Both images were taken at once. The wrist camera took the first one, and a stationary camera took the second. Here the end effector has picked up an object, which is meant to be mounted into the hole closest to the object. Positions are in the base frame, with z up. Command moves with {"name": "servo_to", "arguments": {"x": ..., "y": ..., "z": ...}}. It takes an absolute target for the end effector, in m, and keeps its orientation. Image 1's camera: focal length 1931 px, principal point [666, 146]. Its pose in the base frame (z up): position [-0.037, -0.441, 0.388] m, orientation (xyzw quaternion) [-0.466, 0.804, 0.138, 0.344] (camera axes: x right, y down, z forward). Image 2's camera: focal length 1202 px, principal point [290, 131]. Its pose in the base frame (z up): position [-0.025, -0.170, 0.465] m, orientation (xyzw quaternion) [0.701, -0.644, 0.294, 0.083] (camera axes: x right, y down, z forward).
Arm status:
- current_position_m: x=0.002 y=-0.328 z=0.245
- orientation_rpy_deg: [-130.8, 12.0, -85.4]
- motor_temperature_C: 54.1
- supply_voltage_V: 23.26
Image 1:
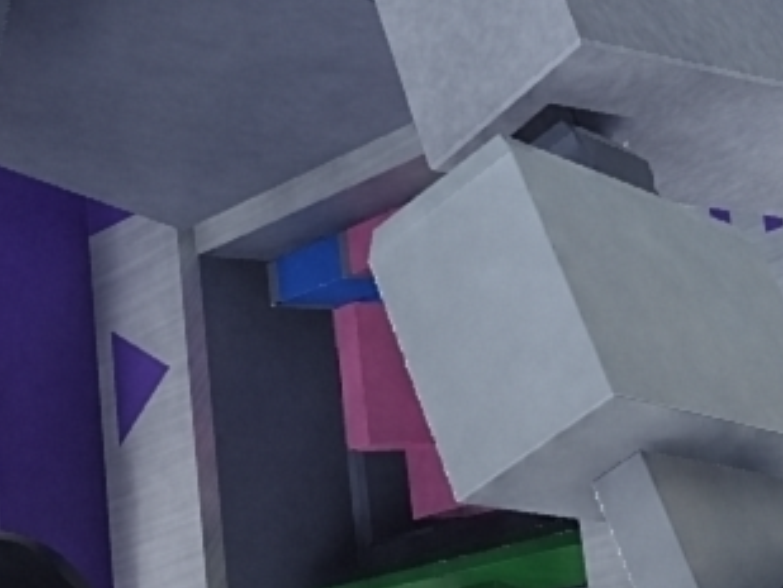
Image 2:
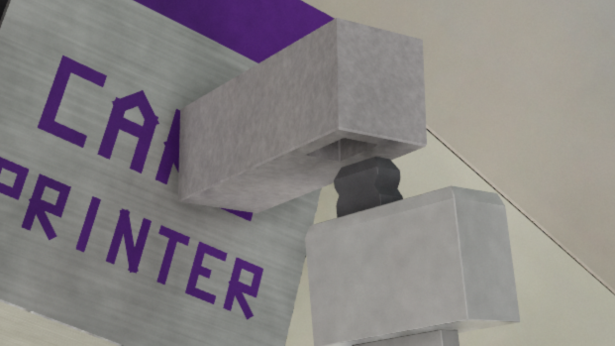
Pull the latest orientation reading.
[-130.8, 12.0, -85.4]
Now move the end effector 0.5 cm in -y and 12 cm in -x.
{"name": "servo_to", "arguments": {"x": -0.118, "y": -0.333, "z": 0.245}}
